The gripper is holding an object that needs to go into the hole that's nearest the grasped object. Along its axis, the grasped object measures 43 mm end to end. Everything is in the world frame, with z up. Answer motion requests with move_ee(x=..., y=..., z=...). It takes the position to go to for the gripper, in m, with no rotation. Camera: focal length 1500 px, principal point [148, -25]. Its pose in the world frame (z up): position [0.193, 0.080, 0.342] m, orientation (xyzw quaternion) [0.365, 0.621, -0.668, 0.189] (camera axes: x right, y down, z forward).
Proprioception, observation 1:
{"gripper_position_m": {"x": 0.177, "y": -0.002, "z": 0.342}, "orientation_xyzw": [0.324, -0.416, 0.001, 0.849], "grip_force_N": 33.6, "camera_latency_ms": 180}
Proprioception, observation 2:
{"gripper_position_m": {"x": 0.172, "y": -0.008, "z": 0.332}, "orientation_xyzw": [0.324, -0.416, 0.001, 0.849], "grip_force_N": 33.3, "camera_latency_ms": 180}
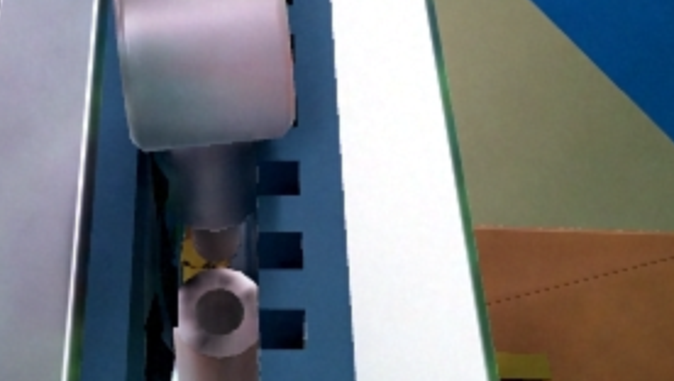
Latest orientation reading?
[0.324, -0.416, 0.001, 0.849]

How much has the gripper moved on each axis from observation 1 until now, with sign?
{"x": -0.005, "y": -0.006, "z": -0.010}
